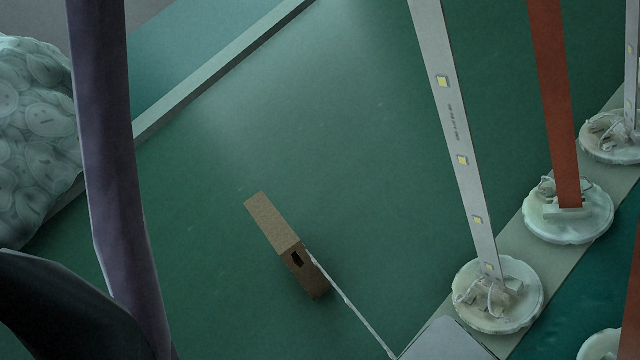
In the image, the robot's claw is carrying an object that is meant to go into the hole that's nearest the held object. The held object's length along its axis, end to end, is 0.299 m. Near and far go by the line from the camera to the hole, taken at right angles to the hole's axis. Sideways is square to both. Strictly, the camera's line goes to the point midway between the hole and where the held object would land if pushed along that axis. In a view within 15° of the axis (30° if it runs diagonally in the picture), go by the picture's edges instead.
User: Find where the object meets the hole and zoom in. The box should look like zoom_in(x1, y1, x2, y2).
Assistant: zoom_in(250, 200, 350, 300)
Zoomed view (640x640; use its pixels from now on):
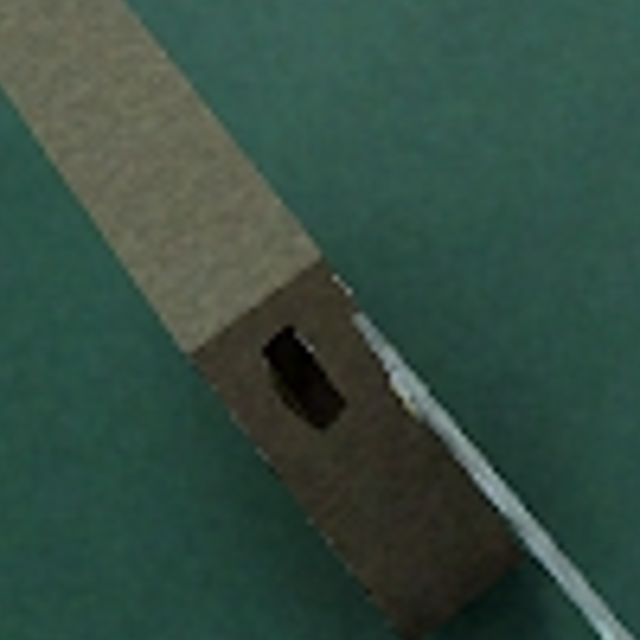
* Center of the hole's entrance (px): [300, 382]
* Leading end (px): [378, 347]
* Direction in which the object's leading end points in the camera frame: [-0.46, -0.47, 0.75]
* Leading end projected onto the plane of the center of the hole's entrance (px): [377, 345]
